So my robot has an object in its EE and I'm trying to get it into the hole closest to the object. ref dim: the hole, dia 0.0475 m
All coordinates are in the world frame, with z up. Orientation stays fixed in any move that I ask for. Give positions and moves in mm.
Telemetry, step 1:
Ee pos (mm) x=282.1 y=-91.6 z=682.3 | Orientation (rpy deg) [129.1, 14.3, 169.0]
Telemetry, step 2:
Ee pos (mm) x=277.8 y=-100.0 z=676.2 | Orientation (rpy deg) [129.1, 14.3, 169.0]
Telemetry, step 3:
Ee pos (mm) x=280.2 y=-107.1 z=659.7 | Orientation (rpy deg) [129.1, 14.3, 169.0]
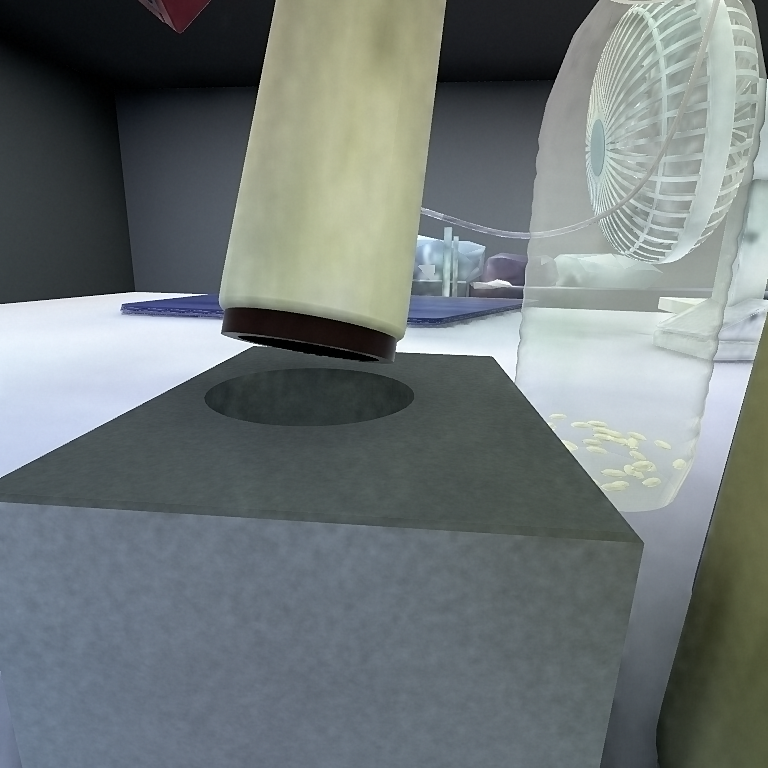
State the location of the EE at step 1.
x=282.1 y=-91.6 z=682.3
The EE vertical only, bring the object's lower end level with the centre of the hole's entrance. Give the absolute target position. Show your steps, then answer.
Now at x=280.2 y=-107.1 z=659.7
Move by x=0.0 y=0.0 z=-9.9
x: 280.2 + 0.0 = 280.2
y: -107.1 + 0.0 = -107.1
z: 659.7 - 9.9 = 649.8
=> x=280.2 y=-107.1 z=649.8
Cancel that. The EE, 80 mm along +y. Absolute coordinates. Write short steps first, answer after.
Now at x=280.2 y=-107.1 z=659.7
Move by x=0.0 y=80.0 z=0.0
x: 280.2 + 0.0 = 280.2
y: -107.1 + 80.0 = -27.1
z: 659.7 + 0.0 = 659.7
=> x=280.2 y=-27.1 z=659.7
